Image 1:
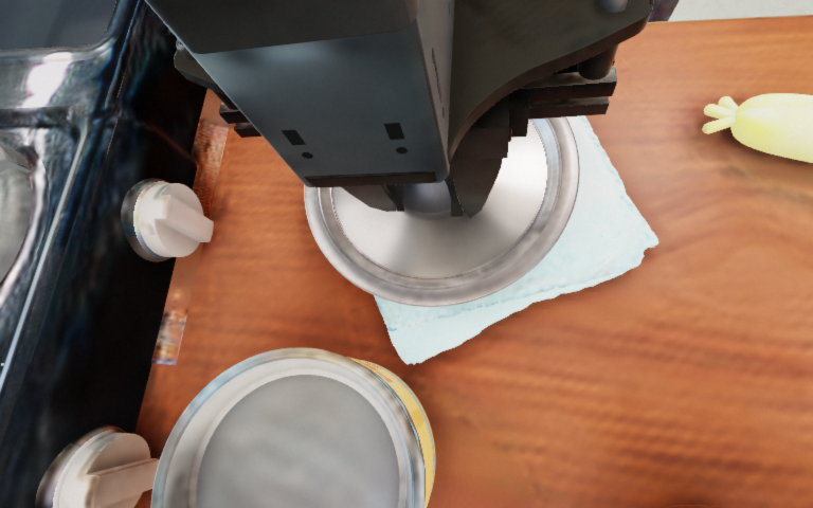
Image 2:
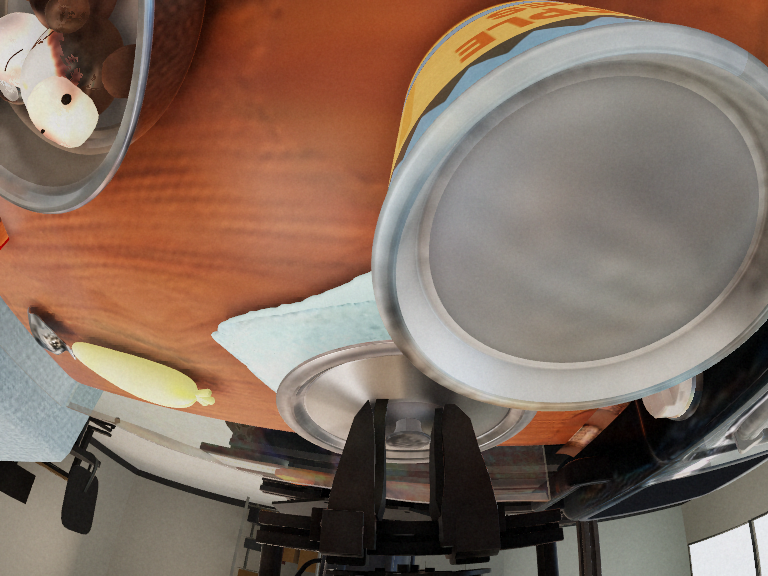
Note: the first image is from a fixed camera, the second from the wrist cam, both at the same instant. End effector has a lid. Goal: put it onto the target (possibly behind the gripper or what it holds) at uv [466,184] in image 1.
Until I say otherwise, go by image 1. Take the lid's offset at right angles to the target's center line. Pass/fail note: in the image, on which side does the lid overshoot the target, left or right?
Left
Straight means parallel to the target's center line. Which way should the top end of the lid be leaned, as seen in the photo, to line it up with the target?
Right
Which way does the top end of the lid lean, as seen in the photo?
Left
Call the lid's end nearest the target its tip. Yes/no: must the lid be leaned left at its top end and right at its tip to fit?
no
